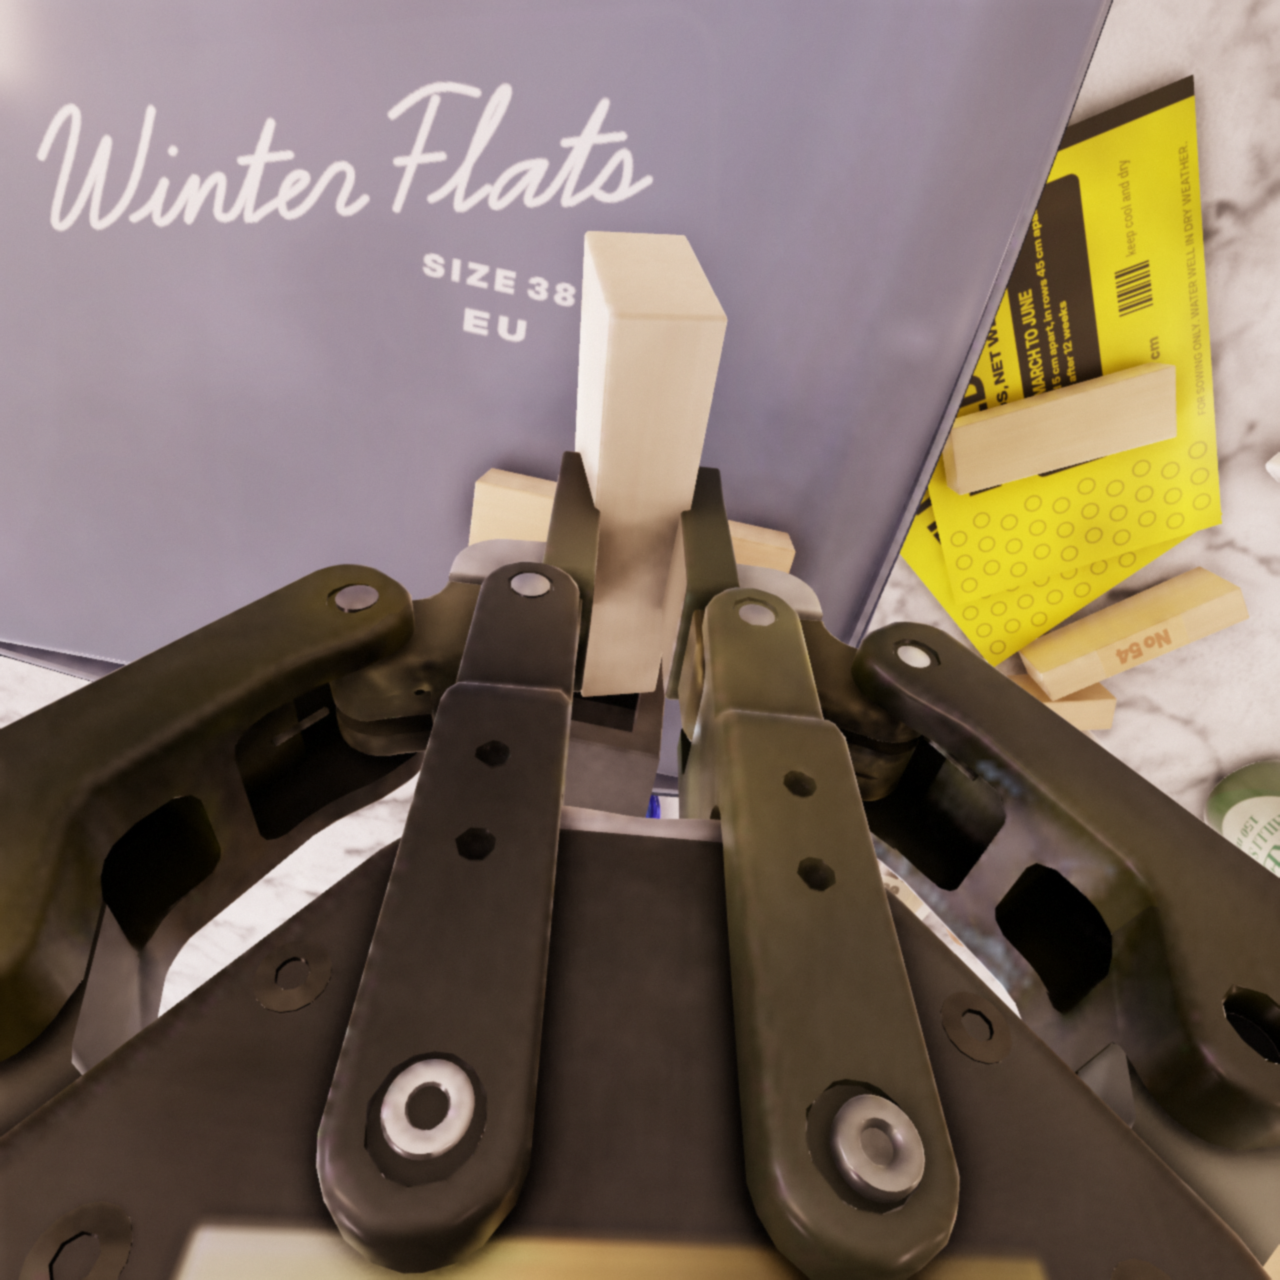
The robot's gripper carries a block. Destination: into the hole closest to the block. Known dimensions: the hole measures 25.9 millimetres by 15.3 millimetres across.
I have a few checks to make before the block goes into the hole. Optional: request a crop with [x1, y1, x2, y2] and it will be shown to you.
[220, 220, 910, 910]
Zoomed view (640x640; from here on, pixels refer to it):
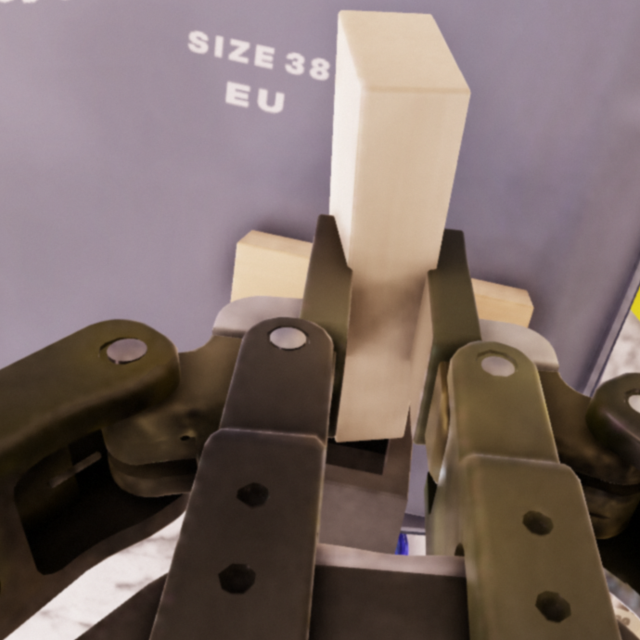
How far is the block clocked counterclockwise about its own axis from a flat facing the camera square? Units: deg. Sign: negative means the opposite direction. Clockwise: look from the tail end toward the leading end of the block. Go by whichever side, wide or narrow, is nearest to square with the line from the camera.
+13.0
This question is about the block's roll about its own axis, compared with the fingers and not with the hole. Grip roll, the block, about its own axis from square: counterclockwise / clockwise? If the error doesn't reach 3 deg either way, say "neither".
Counterclockwise
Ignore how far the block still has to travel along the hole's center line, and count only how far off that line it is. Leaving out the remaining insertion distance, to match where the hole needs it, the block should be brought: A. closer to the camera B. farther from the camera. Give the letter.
A
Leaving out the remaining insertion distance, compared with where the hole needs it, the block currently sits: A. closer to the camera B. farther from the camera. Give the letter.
B
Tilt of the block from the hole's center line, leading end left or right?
Right
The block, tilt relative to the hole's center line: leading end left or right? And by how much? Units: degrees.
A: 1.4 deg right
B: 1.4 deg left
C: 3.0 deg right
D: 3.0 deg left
C
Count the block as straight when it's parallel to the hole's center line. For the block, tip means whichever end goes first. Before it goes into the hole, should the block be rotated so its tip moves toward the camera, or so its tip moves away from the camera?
It should be rotated so its tip moves toward the camera.
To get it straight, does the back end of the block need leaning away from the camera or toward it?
Away from the camera
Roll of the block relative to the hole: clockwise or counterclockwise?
Counterclockwise
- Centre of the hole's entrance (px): [355, 437]
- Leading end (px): [361, 395]
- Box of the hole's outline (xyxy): [310, 404, 393, 475]
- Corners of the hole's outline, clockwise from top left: [329, 404], [393, 417], [385, 475], [310, 460]
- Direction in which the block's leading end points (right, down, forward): [-0.10, 0.66, 0.75]
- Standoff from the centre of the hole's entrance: 7.2 mm
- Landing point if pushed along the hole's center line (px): [355, 423]
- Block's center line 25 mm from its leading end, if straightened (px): [382, 288]
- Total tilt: 23.5 deg
